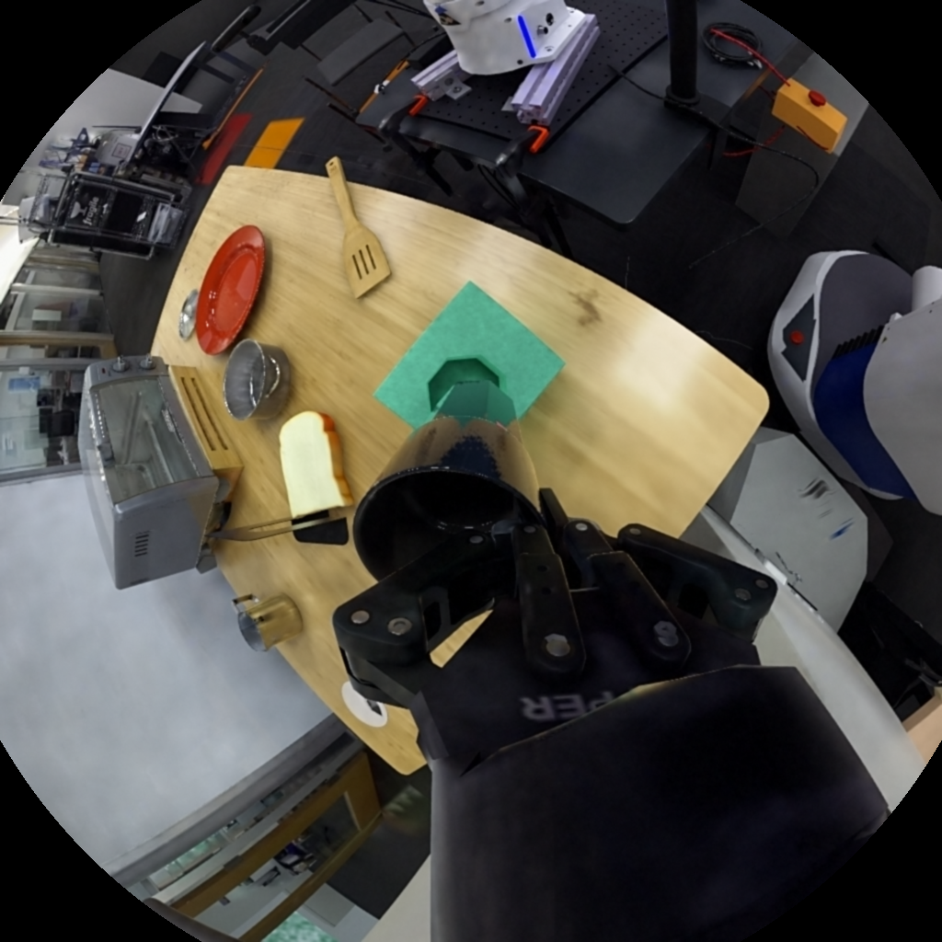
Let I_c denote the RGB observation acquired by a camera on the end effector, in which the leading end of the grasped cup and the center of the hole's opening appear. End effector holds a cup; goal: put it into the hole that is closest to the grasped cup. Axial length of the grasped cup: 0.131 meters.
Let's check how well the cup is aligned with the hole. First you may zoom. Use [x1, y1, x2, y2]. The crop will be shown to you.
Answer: [360, 270, 680, 590]
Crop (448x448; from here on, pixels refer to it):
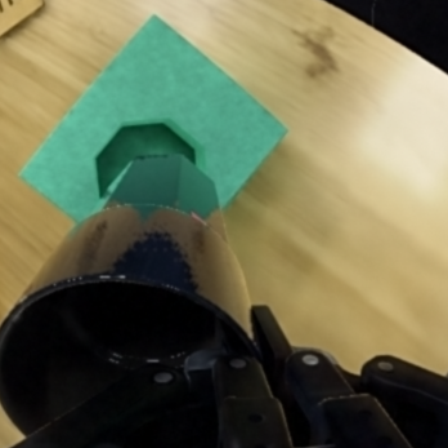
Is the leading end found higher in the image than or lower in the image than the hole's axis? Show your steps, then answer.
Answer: Leading end at (163, 204), hole at (151, 175)
Gap along the axis ≈ 27.4 mm
Pushed straight in, it lands at (158, 200)
Its miss has a component of 24.8 px down in the image
Scale that way ≈ 1.88 px/mm
Offset = 24.8 / 1.88 = 13.2 mm
Final answer: Lower
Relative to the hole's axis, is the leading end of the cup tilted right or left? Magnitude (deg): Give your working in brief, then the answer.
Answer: Leading end at (163, 204)
50 mm back along its center line: (153, 254)
If it were straight, that would be at (174, 215)
The difference has a component of 20.2 px left
At about 2.54 px/mm, that's 20.2 / 2.54 = 8.0 mm
Its tail end leans asin(8.0 / 50) = 9° that way, so its leading end points right
Final answer: Right, 9°
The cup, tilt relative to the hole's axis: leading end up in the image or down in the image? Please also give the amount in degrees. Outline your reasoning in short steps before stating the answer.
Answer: Leading end at (163, 204)
50 mm back along its center line: (153, 254)
If it were straight, that would be at (174, 215)
The difference has a component of 40.0 px down in the image
At about 2.53 px/mm, that's 40.0 / 2.53 = 15.8 mm
Its tail end leans asin(15.8 / 50) = 18° that way, so its leading end points up in the image
Final answer: Up, 18°
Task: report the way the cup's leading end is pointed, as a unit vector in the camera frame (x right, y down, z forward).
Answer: [0.09, -0.52, 0.85]
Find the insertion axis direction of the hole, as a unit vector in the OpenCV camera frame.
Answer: [-0.07, -0.23, 0.97]
